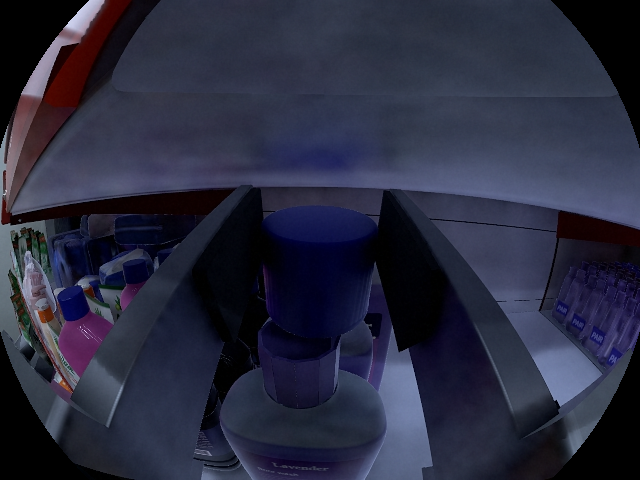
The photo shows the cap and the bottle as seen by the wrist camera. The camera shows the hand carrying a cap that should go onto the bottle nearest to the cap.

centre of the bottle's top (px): (298, 335)
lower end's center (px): (317, 301)
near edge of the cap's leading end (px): (319, 338)
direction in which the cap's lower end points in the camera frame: [-0.03, 0.92, 0.40]
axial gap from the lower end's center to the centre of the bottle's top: 13.4 mm
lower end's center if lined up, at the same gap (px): (297, 306)
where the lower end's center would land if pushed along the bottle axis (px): (317, 329)

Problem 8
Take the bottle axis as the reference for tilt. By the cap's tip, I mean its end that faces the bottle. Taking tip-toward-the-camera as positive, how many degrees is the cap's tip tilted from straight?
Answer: -11.1 degrees

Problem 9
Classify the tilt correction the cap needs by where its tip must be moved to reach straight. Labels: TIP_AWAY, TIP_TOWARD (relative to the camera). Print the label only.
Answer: TIP_TOWARD

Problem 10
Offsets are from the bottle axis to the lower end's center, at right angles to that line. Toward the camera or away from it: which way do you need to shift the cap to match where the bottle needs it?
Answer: Toward

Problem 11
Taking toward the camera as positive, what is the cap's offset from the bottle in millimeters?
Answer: -3.9 mm
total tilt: 11.1°
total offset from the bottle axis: 8.5 mm
